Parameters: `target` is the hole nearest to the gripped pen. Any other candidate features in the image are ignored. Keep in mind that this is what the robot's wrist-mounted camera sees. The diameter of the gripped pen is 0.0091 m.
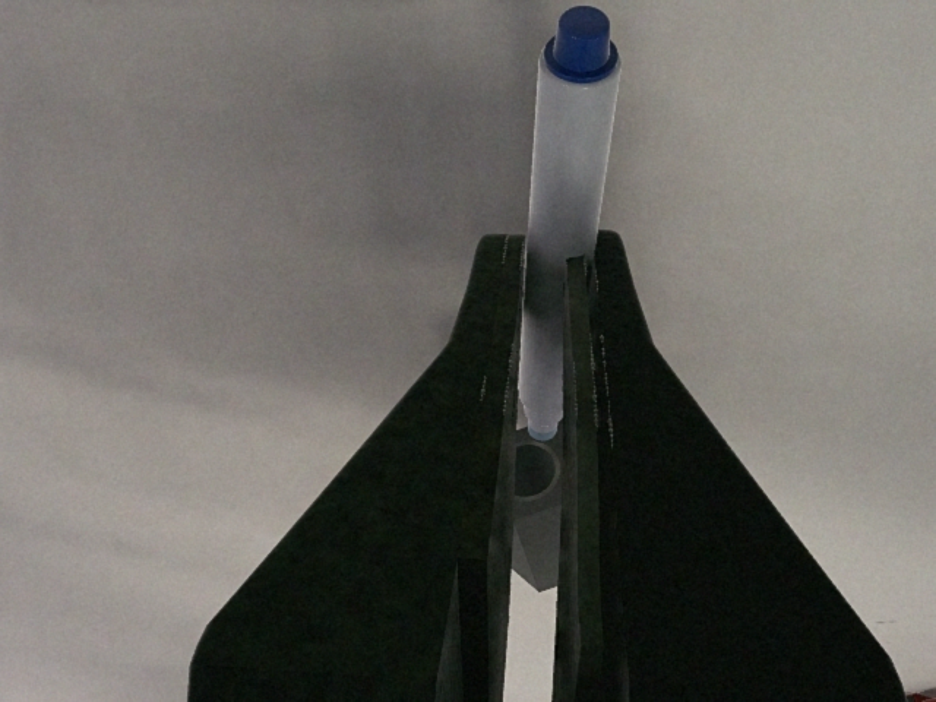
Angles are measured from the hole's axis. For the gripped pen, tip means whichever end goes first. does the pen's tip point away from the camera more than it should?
yes

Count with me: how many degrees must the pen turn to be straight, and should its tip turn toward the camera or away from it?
3 degrees, toward the camera.

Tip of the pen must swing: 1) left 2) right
2

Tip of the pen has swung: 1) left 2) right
1

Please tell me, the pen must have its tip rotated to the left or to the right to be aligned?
To the right.

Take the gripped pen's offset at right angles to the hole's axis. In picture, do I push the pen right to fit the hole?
No

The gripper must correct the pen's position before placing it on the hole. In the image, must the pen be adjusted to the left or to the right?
To the left

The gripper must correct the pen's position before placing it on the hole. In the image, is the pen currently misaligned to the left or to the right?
To the right

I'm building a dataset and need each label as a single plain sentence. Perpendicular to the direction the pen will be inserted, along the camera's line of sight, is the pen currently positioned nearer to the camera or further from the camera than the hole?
It is positioned further from the camera.
